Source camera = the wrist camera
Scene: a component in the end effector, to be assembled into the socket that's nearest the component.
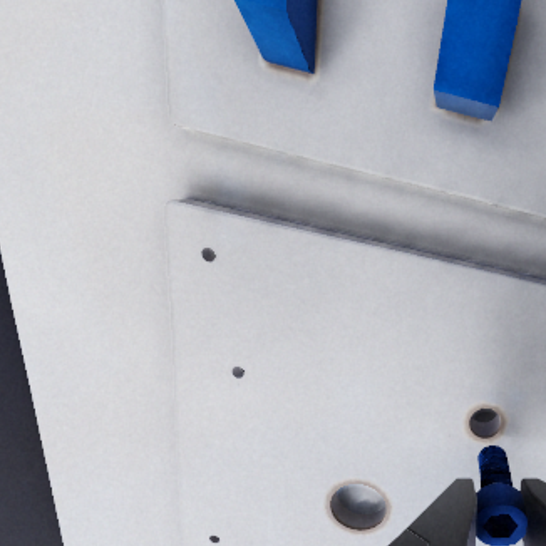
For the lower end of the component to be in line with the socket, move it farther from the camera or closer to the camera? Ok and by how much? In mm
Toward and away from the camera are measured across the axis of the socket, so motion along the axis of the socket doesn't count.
closer, 6 mm
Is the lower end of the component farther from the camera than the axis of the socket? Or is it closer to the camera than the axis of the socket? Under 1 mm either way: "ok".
farther
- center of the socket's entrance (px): (485, 423)
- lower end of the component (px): (492, 456)
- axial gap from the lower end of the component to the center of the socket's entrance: 8 mm
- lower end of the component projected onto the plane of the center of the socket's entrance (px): (490, 442)
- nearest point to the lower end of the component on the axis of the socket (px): (486, 437)
